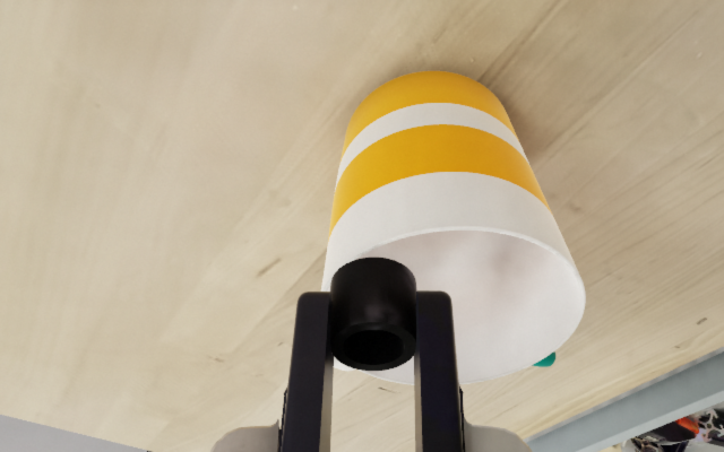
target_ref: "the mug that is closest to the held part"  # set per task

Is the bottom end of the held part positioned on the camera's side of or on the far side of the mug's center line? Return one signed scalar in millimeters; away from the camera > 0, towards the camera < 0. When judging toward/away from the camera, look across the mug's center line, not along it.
-23.4
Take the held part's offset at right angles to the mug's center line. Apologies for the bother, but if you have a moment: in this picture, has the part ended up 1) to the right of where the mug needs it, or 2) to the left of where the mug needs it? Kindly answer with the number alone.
2
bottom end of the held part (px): (373,286)
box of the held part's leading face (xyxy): [330, 257, 416, 312]
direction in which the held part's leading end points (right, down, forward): [0.02, -0.68, 0.74]
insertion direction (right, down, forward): [0.01, -0.69, 0.73]
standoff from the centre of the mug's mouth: 5.8 mm
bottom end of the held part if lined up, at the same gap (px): (450,338)
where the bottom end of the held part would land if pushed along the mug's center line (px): (373,268)
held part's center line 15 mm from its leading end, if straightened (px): (373,340)
